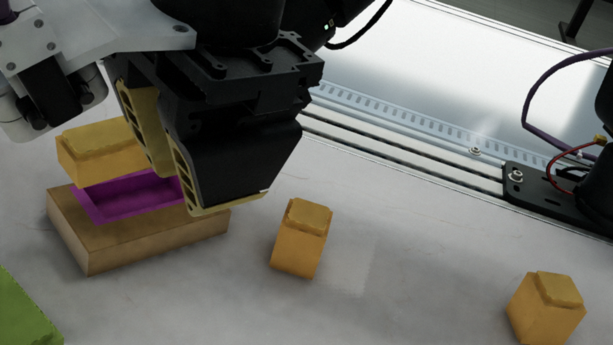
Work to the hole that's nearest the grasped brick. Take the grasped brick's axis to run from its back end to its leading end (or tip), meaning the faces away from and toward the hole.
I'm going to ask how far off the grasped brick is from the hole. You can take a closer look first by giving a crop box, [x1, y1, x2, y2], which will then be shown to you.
[0, 55, 290, 345]
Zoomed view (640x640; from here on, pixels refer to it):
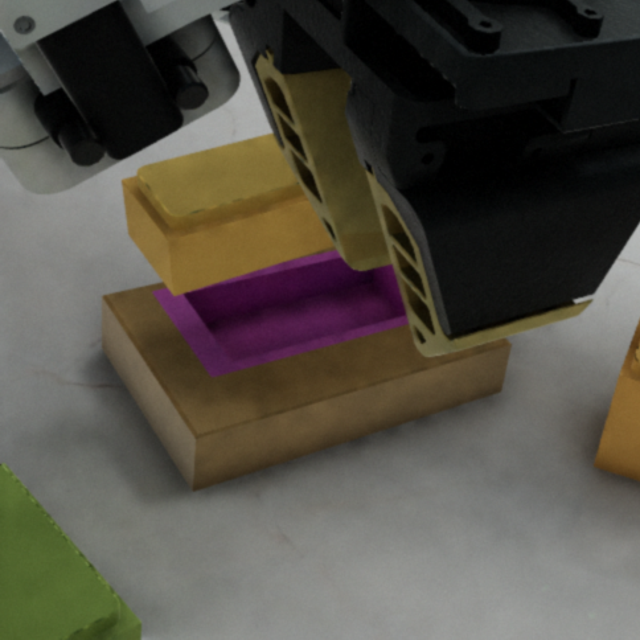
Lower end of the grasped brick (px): (259, 232)
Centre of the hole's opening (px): (309, 301)
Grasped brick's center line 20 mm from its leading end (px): (256, 176)
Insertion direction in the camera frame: [-0.24, 0.80, 0.55]
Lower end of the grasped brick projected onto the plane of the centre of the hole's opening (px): (252, 318)

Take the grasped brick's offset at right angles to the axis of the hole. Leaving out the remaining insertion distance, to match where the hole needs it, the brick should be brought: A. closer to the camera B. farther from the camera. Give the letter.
B

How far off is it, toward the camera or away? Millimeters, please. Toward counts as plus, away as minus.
+10.4 mm

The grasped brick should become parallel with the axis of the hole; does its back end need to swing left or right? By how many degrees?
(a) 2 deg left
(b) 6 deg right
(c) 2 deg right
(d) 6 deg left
b

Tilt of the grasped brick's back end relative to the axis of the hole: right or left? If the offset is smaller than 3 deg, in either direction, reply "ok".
Left

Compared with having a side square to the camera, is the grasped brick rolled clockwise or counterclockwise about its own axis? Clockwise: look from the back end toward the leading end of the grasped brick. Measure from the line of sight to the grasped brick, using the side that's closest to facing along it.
Counterclockwise

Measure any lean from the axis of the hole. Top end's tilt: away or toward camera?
toward

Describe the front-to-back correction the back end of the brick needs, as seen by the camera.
Leaning away from the camera
